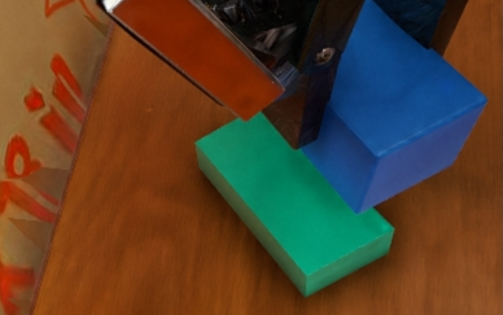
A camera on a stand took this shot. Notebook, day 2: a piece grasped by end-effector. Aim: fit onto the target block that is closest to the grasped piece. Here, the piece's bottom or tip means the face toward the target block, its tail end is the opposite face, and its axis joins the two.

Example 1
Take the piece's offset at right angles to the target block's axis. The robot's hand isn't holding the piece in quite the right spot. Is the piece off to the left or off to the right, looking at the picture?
It's off to the right.
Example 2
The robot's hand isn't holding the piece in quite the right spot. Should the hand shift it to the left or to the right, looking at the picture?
It should shift it to the left.
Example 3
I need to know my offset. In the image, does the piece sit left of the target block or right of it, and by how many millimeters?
Right of it, 12 mm
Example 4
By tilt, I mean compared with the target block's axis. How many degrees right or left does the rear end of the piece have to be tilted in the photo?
4° left.
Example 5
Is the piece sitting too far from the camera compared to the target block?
Yes
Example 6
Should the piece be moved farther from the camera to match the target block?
No
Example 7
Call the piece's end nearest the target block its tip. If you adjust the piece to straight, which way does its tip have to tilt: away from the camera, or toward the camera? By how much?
Toward the camera, 4 degrees
